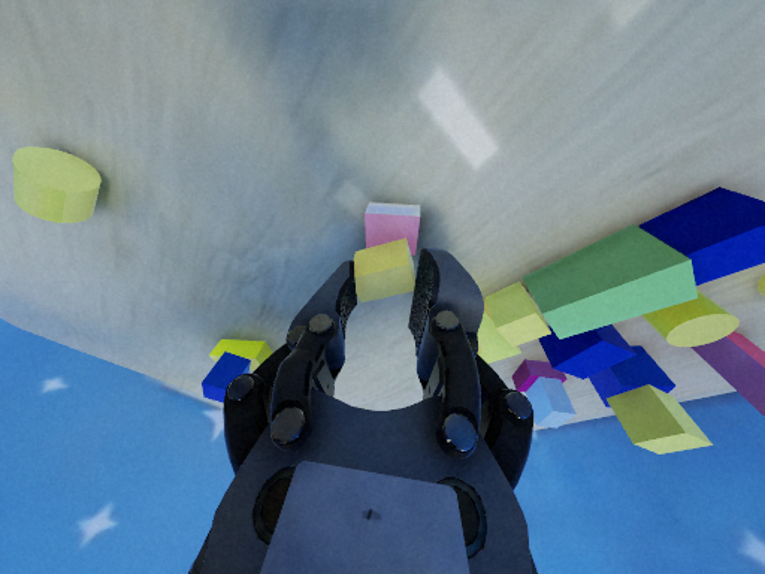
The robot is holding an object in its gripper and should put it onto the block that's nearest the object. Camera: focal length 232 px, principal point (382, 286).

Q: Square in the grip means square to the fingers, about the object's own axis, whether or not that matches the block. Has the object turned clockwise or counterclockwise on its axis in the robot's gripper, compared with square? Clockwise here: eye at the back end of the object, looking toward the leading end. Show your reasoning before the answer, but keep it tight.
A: Across its leading end, its midline runs from (360, 263) to (409, 250)
Square in the fingers, that would run from (359, 256) to (410, 257)
So it's rolled about 19° counterclockwise
Answer: counterclockwise
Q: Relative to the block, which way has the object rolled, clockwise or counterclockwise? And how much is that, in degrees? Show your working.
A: Across its leading end, its midline runs from (360, 263) to (409, 250)
Matched to the block, that would run from (359, 256) to (410, 258)
So it's rolled about 19° counterclockwise
Answer: counterclockwise, 19°
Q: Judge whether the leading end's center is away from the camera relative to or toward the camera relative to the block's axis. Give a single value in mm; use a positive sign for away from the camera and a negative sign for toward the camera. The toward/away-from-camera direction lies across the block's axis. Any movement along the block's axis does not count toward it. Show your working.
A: Leading end at (384, 257), block at (391, 235)
Gap along the axis ≈ 3.6 mm
Pushed straight on, it lands at (385, 253)
Its miss has a component of 19.5 px away from the camera
Scale that way ≈ 1.52 px/mm
Offset = 19.5 / 1.52 = 12.8 mm
Answer: 12.8
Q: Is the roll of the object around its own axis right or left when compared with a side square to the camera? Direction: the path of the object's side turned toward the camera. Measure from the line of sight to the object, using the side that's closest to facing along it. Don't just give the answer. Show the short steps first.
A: Across its leading end, its midline runs from (360, 263) to (409, 250)
Square to the camera, that would run from (359, 255) to (410, 258)
So it's rolled about 21° left
Answer: left
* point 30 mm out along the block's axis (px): (385, 265)
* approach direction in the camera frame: [0.12, -0.64, 0.76]
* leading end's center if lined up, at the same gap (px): (390, 238)
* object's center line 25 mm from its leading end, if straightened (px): (379, 284)
